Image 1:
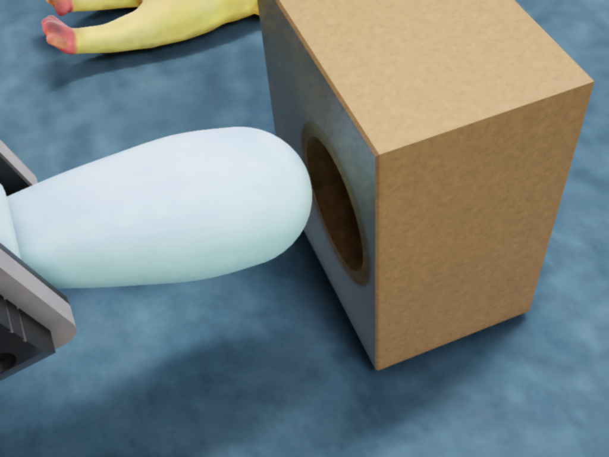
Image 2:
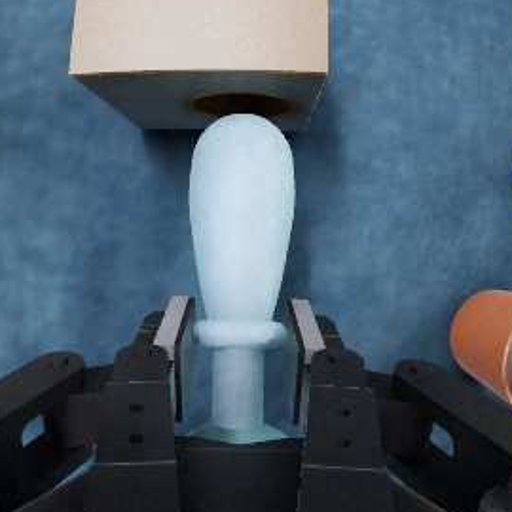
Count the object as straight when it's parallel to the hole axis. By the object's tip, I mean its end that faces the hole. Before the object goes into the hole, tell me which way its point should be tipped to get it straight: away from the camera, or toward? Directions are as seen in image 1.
Toward
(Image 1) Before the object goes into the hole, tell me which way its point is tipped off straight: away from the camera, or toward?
Away
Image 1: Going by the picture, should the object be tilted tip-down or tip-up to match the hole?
tip-up
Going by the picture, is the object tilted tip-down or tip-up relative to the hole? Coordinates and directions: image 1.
tip-down
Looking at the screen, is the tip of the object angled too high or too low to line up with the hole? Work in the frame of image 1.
Too low
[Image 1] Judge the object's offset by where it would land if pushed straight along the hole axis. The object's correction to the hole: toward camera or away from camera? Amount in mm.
Away from camera, 9.7 mm.
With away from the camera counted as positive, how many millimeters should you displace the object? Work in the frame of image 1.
9.7 mm
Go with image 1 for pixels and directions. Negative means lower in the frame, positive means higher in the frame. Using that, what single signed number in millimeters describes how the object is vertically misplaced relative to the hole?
+6.8 mm
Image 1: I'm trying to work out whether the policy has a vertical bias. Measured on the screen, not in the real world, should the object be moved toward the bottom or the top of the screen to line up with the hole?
Bottom
